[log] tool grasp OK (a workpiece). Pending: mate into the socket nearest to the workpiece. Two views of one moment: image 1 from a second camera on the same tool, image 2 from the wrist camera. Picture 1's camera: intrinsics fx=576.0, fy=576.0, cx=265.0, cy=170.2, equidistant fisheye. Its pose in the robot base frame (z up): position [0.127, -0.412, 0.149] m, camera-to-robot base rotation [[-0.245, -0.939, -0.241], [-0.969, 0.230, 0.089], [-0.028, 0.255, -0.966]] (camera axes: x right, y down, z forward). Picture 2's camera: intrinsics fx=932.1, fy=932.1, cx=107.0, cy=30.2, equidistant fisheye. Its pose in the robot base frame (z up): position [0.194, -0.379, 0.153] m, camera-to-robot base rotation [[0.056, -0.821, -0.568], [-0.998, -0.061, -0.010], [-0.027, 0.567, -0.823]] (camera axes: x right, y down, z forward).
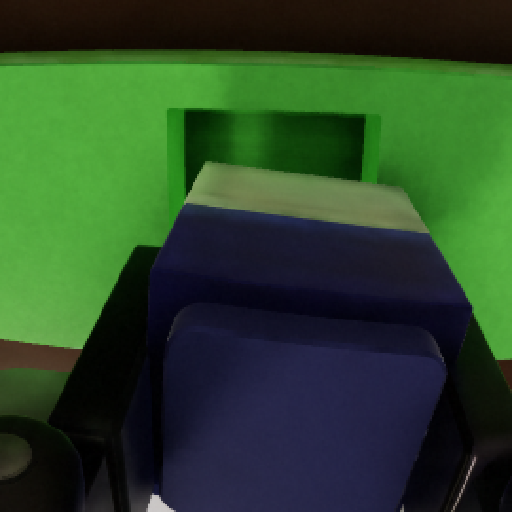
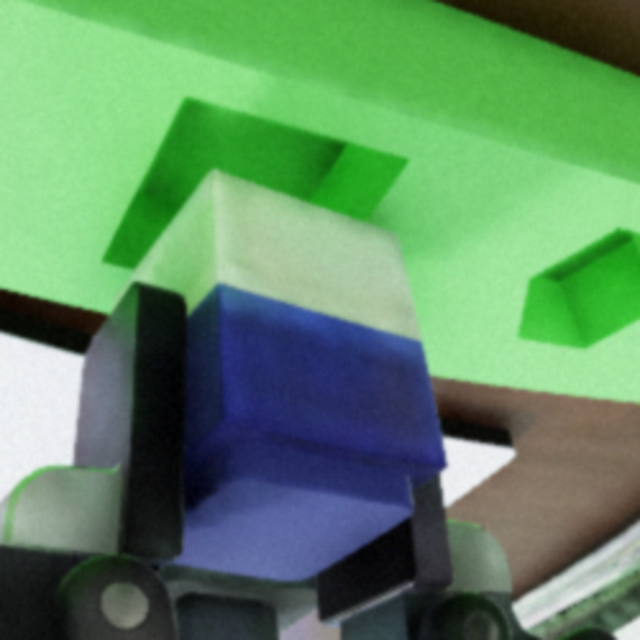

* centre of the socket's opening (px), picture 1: (271, 214)
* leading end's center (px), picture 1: (290, 264)
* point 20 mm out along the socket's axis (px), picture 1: (268, 262)
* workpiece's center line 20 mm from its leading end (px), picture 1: (291, 327)
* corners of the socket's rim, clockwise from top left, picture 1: (166, 108), (382, 114), (365, 308), (171, 301)
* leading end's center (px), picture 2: (252, 267)
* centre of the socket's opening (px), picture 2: (250, 214)
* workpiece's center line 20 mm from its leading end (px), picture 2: (261, 378)
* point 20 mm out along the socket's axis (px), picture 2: (263, 322)
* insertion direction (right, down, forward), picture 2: [0.03, -0.57, 0.82]
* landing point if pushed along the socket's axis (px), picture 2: (250, 253)
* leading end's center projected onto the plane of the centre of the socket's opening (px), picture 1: (290, 257)

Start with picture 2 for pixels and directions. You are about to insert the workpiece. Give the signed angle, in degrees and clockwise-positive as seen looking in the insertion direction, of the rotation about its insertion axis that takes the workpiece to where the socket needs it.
-6°

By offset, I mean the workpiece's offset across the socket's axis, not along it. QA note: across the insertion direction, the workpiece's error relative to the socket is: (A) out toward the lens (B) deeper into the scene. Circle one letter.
B

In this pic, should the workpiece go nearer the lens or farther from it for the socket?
Nearer

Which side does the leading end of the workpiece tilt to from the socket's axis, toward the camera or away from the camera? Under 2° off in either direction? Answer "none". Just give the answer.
none

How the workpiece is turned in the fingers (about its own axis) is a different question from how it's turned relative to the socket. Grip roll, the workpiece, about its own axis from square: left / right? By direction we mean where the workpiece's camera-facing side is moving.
right

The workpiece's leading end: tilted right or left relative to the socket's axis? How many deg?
1° right
